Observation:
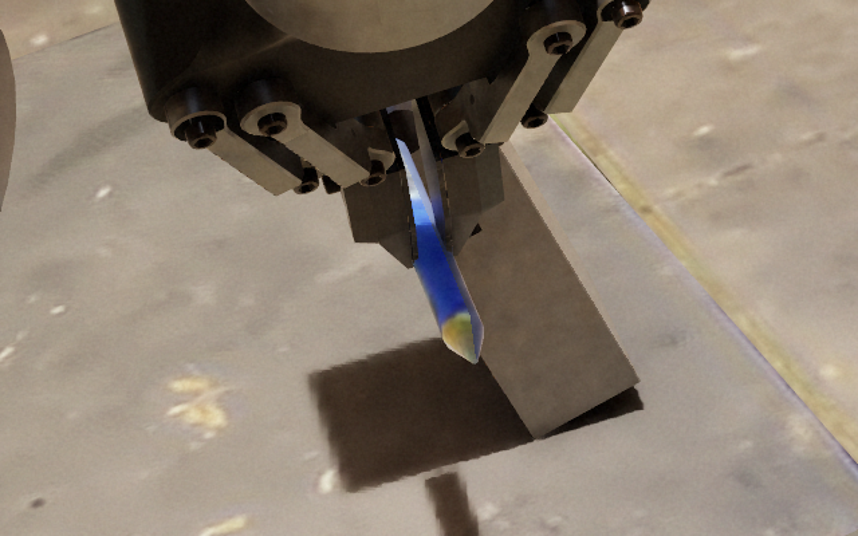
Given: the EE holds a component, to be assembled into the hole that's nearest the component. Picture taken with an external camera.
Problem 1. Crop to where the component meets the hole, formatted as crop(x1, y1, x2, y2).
crop(310, 80, 450, 220)
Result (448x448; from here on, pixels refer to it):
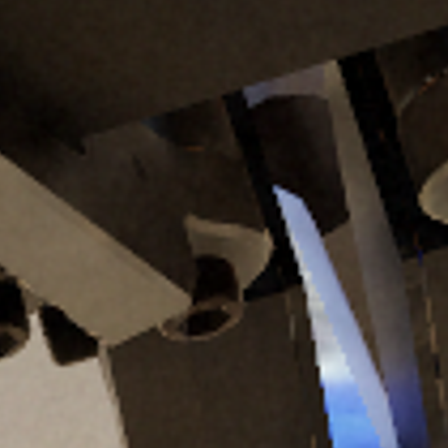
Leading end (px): (255, 239)
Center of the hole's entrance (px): (287, 171)
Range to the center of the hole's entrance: 73.2 cm
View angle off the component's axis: 28°
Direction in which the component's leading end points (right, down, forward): [-0.19, -0.47, 0.86]
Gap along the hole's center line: 2.1 mm
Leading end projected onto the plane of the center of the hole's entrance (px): (248, 223)
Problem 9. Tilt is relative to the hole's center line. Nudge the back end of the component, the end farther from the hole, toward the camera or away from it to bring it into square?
Away from it
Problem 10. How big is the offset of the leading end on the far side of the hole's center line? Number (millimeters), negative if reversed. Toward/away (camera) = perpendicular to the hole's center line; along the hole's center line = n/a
2.7
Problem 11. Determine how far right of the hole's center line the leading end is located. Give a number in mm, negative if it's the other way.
-3.8
